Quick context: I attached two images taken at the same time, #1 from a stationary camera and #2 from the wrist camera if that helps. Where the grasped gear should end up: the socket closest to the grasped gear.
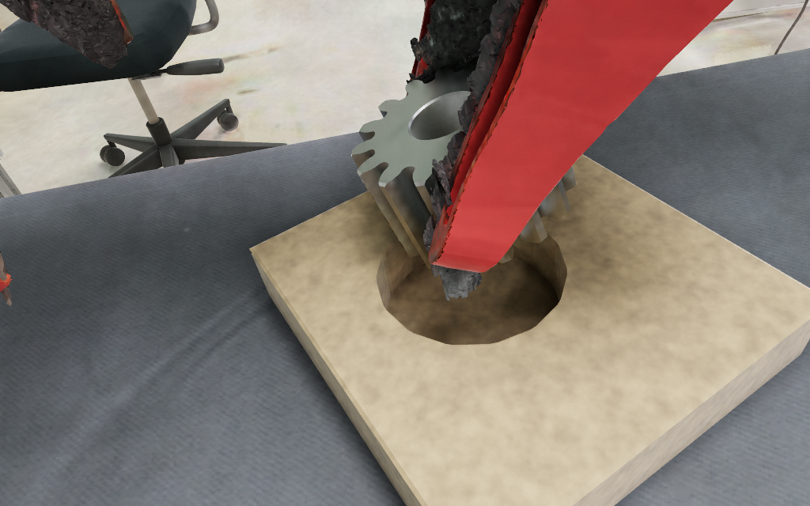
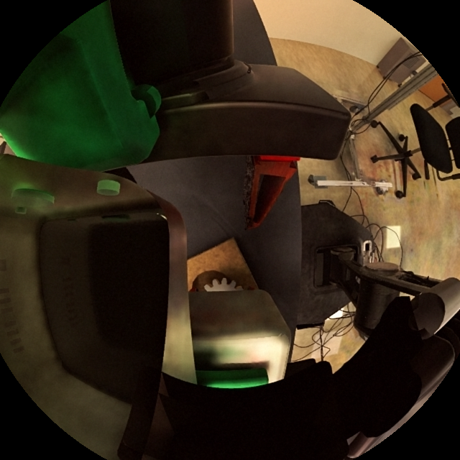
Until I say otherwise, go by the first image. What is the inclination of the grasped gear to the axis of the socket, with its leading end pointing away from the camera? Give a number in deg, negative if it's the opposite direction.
0.0

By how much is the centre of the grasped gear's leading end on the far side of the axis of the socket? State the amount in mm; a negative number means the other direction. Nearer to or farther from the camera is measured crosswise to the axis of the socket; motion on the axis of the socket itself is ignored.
12.1

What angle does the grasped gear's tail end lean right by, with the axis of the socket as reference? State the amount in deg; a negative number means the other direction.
-17.0

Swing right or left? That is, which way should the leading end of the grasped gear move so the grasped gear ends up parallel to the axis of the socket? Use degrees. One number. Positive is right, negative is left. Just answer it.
-17.0

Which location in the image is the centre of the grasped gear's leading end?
[483, 203]

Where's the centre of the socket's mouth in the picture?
[469, 268]

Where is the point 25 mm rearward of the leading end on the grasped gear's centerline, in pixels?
[443, 115]

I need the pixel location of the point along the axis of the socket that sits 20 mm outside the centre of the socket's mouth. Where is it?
[464, 200]

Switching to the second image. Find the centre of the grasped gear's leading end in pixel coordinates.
[223, 299]

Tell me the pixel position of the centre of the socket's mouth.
[212, 290]

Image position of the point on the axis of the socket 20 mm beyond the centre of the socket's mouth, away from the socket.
[209, 298]

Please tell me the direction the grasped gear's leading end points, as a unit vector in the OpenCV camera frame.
[-0.01, 0.27, 0.96]

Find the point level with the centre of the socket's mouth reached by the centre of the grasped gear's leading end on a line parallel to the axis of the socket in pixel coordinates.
[224, 296]

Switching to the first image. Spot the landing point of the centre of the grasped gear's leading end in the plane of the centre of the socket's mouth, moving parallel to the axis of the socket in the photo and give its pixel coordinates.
[484, 231]

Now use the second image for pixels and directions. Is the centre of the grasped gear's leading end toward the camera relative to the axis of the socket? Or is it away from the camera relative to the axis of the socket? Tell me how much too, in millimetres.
Away, 2.7 mm

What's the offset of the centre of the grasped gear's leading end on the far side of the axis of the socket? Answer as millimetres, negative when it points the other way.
2.7
